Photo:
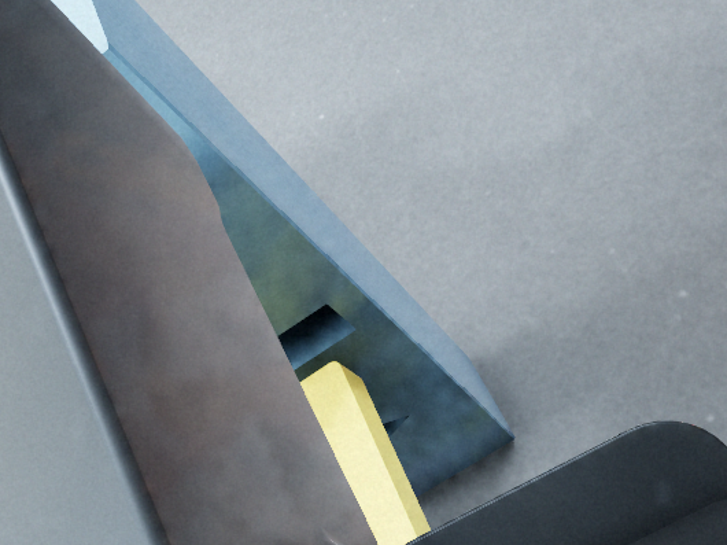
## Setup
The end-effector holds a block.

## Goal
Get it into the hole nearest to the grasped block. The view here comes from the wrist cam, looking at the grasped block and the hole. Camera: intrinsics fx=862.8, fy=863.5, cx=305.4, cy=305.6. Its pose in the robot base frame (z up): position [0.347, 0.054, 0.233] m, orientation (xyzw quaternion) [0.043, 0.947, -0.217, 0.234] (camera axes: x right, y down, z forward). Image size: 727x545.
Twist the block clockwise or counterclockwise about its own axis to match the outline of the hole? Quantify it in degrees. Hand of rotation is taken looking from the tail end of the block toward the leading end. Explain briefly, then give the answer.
Across its leading end, its midline runs from (250, 428) to (348, 365)
Matched to the hole, that would run from (249, 427) to (348, 366)
So it's rolled about 2° counterclockwise
=> 2 deg clockwise
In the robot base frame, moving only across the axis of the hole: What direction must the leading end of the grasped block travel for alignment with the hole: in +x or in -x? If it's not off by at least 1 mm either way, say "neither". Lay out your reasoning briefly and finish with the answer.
Move right ≈ 0.3 mm, along [-0.87, -0.39, -0.31]
Move away from the camera ≈ -13.0 mm, along [0.28, 0.13, -0.95]
x: 0.3 × -0.87 + -13.0 × 0.28 = -3.9 mm
=> -x
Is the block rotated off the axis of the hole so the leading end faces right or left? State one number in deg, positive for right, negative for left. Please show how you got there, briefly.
Leading end at (298, 397)
10 mm back along its center line: (315, 439)
If it were straight, that would be at (316, 438)
The difference has a component of 0.6 px left
At about 5.11 px/mm, that's 0.6 / 5.11 = 0.1 mm
Its tail end leans asin(0.1 / 10) = 1° that way, so its leading end points right
=> +1
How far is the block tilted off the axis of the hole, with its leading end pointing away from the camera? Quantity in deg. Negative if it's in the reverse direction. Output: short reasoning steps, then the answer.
If it were straight, the block would be seen about 61° from end-on
It's seen about 62° from end-on
Its tail end leans 62 - 61 = 1° away from the camera, so its leading end points towards the camera
=> -1
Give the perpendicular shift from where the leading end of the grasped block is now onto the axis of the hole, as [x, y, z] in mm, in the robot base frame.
[-3.9, -1.8, 12.2]
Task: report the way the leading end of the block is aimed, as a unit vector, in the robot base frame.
[0.40, -0.92, 0.01]
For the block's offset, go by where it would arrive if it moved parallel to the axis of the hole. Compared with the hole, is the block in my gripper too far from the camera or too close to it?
It's too far from the camera.
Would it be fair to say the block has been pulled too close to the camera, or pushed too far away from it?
pushed
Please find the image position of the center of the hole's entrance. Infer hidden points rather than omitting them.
(282, 356)
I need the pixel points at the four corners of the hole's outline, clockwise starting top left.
(206, 383), (326, 303), (356, 329), (242, 403)
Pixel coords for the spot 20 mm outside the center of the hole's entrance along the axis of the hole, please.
(319, 443)
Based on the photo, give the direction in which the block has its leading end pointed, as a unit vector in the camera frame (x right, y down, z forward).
[-0.34, -0.76, 0.55]
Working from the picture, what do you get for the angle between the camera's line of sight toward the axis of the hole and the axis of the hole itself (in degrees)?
58
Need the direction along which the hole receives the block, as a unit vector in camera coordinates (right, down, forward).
[-0.35, -0.75, 0.57]
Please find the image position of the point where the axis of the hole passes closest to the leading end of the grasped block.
(286, 366)
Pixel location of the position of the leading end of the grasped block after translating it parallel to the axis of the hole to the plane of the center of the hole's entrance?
(294, 387)
